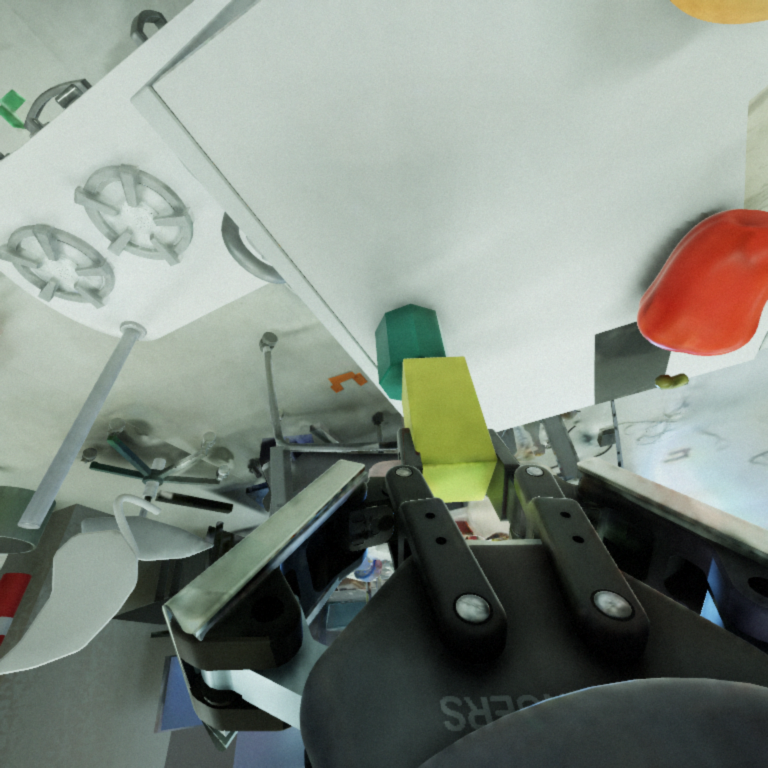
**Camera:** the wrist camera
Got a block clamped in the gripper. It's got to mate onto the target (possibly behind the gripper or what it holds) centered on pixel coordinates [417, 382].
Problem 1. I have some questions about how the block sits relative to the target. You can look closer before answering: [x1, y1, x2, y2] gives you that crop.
[320, 290, 550, 520]
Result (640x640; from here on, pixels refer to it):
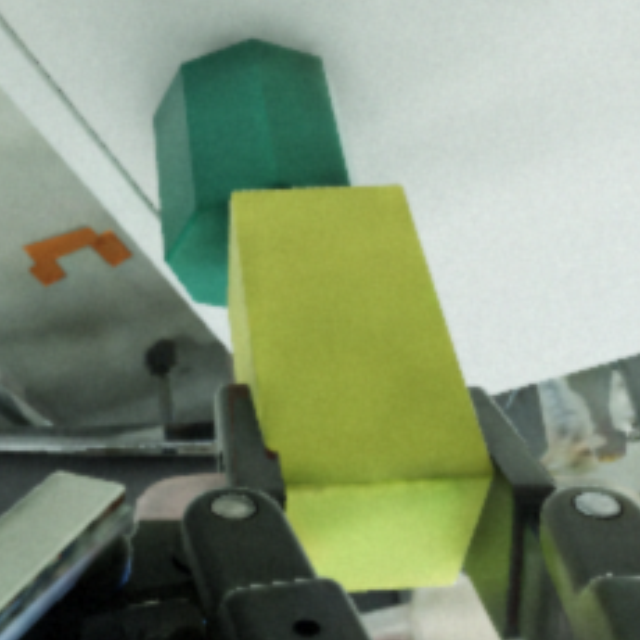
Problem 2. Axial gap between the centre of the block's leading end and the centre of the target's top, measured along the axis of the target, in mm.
4 mm
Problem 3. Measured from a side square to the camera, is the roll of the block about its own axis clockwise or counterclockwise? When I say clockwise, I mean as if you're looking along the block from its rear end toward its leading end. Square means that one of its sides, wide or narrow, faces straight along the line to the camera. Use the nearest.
clockwise
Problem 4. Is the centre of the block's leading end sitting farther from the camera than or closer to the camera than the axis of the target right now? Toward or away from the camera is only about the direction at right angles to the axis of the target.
closer
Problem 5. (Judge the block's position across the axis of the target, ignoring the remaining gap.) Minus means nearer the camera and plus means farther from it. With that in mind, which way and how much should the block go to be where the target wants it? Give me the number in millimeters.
+6 mm
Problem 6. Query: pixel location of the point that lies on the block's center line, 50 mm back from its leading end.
(359, 481)
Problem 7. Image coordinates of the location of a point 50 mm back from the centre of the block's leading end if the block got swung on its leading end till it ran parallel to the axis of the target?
(358, 504)
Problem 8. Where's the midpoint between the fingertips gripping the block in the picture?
(343, 444)
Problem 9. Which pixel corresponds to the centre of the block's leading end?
(310, 248)
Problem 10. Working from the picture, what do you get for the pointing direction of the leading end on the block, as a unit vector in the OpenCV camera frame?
[-0.05, -0.70, 0.71]
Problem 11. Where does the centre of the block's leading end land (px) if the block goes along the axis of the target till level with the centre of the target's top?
(307, 230)
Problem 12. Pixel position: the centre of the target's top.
(270, 256)
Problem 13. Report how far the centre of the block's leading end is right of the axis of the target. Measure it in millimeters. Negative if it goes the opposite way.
7
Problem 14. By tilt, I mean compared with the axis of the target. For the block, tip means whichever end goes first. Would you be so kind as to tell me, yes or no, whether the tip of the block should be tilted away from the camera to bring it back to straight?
No
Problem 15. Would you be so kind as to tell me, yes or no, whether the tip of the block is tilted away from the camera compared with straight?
Yes
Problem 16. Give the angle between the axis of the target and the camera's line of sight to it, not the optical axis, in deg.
53°
